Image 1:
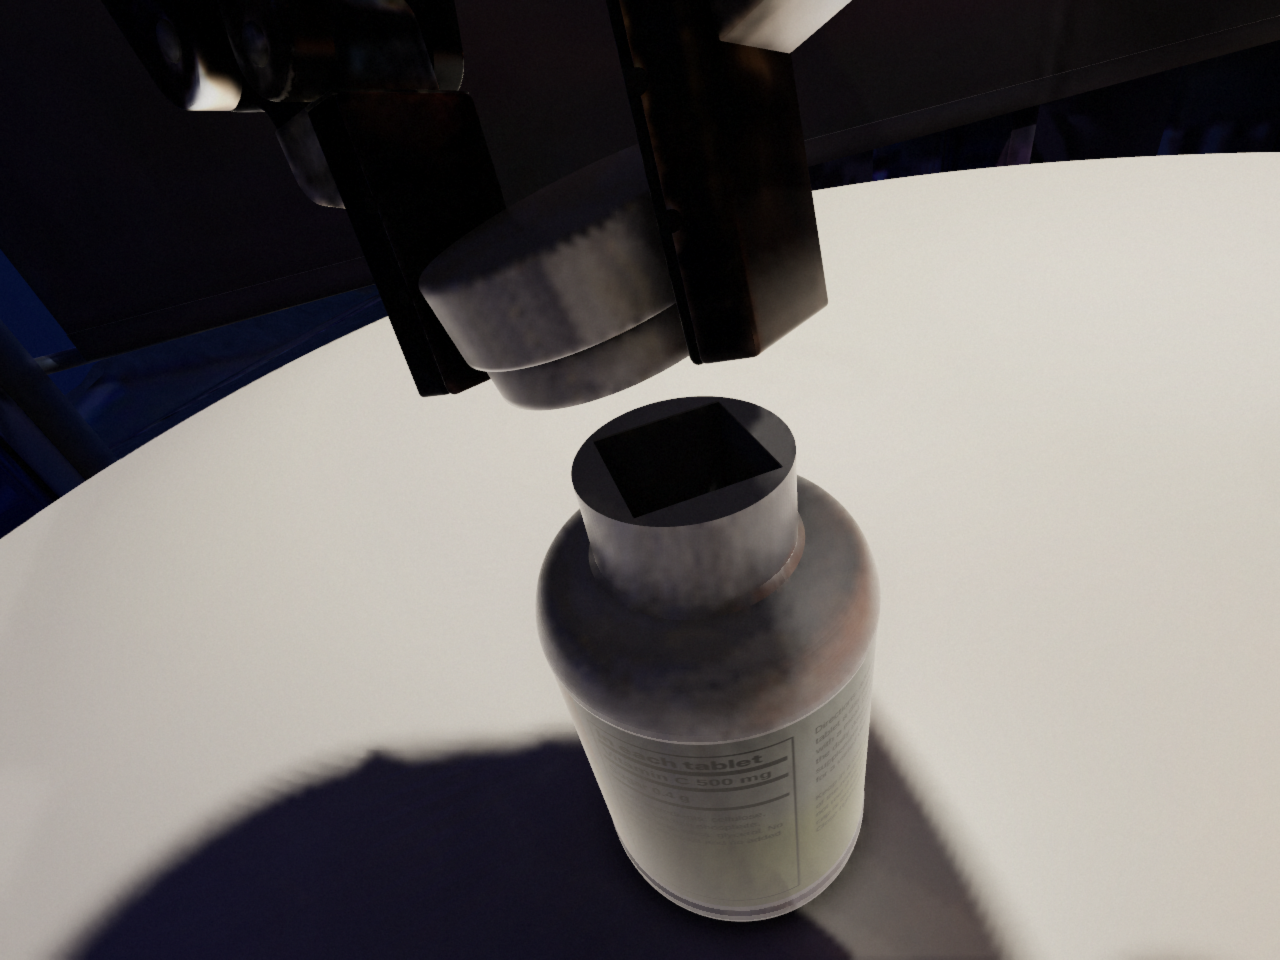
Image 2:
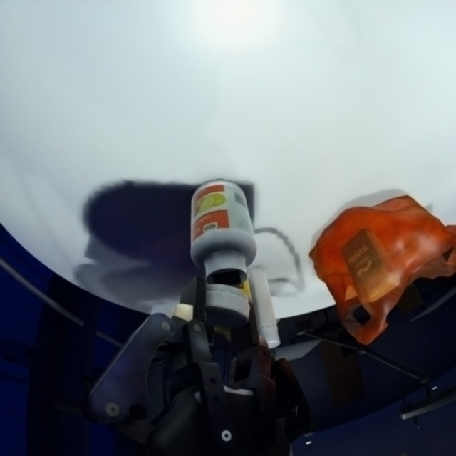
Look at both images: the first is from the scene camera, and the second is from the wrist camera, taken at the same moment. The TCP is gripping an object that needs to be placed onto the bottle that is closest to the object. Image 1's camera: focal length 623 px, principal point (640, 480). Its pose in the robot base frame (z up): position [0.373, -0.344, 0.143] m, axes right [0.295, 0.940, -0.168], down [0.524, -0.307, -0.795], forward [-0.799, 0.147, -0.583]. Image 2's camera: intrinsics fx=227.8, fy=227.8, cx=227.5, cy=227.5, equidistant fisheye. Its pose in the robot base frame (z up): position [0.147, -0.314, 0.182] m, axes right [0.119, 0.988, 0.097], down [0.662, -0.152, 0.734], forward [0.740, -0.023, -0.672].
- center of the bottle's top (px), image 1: (680, 452)
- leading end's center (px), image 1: (621, 327)
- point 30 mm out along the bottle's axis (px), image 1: (646, 237)
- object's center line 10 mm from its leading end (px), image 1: (588, 256)
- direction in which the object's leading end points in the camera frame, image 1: [0.40, 0.74, 0.54]
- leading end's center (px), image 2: (223, 297)
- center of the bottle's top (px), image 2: (226, 279)
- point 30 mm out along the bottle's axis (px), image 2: (230, 314)
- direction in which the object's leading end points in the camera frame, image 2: [0.14, -0.70, 0.70]
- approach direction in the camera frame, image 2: [-0.10, -0.73, 0.67]
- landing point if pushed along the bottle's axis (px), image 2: (221, 276)
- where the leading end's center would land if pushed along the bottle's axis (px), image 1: (644, 440)

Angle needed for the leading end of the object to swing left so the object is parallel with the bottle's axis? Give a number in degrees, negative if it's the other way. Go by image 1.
14

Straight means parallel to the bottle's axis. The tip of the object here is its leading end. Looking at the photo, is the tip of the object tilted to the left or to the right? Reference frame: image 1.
To the right.

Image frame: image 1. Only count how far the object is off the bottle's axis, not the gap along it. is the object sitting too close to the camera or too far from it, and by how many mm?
too far from the camera, 5 mm

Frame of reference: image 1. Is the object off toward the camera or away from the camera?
away from the camera

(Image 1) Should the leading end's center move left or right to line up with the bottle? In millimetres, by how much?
5 mm right

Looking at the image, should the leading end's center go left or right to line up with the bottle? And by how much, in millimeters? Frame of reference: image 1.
5 mm right

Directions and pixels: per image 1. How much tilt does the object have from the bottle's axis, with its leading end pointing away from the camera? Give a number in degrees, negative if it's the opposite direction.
-1
